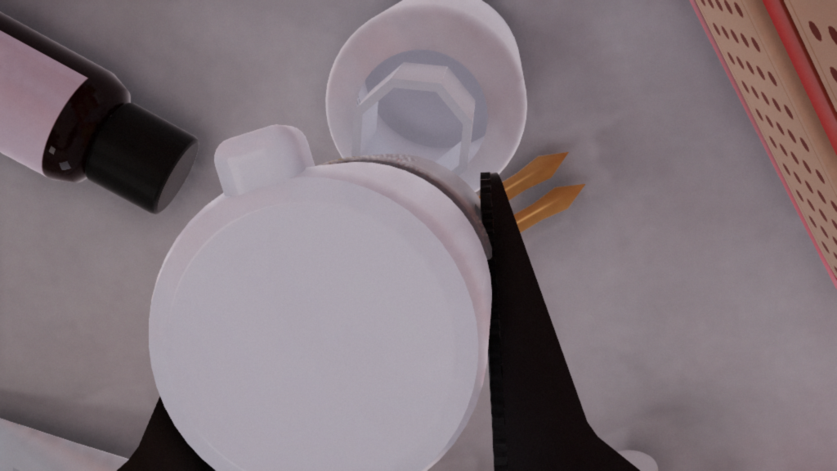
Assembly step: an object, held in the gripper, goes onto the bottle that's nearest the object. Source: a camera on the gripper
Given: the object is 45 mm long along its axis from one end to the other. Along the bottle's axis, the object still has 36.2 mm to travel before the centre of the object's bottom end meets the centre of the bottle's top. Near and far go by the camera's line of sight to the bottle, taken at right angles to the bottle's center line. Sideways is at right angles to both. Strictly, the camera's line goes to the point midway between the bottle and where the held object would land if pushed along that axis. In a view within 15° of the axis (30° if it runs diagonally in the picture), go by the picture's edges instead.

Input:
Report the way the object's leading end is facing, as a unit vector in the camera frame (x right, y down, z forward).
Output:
[0.10, -0.11, 0.99]
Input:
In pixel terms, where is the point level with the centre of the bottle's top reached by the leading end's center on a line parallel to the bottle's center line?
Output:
x=421, y=177
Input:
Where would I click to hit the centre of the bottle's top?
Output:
x=411, y=139
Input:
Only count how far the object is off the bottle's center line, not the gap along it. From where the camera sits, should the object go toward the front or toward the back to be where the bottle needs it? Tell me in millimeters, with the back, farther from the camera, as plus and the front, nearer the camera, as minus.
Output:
-5 mm
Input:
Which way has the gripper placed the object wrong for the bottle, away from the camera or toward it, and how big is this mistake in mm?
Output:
Away from the camera, 5 mm.
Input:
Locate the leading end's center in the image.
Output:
x=395, y=257
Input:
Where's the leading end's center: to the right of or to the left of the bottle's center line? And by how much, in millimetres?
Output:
Right, 4 mm
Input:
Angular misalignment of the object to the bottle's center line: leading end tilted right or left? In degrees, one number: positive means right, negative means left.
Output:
5
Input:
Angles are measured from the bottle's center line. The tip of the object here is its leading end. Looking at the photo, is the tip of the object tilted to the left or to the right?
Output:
To the right.
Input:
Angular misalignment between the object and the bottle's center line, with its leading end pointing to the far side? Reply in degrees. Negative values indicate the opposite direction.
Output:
12
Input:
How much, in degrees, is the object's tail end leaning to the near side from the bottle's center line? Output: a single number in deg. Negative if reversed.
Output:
12
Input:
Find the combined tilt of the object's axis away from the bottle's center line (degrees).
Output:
13°
